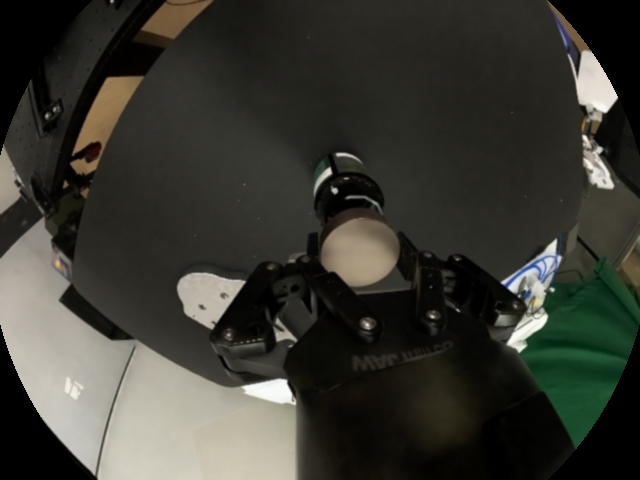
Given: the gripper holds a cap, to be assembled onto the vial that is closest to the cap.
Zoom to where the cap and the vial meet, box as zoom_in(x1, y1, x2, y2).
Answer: zoom_in(270, 160, 420, 310)
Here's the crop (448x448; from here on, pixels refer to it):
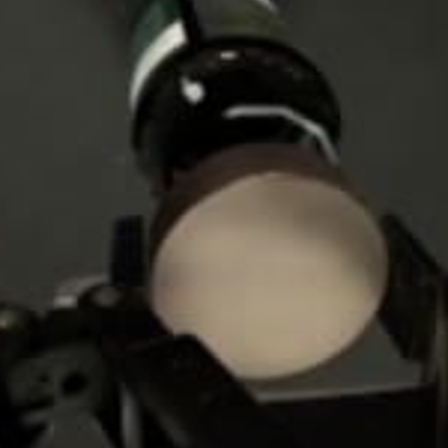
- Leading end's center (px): [259, 245]
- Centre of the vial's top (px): [253, 188]
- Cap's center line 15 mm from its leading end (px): [270, 280]
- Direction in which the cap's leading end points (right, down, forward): [-0.03, -0.50, 0.86]
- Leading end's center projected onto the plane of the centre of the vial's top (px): [247, 201]
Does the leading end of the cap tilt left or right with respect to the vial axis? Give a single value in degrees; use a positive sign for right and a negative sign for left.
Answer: -1
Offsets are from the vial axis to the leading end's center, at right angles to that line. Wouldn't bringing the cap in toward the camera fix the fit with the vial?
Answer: Yes
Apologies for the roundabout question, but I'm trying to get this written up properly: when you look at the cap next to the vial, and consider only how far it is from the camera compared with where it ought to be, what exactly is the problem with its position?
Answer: It's too far from the camera
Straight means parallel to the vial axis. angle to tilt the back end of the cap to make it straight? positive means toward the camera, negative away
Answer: -5°
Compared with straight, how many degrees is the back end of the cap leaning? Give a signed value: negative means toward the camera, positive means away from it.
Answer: -5°
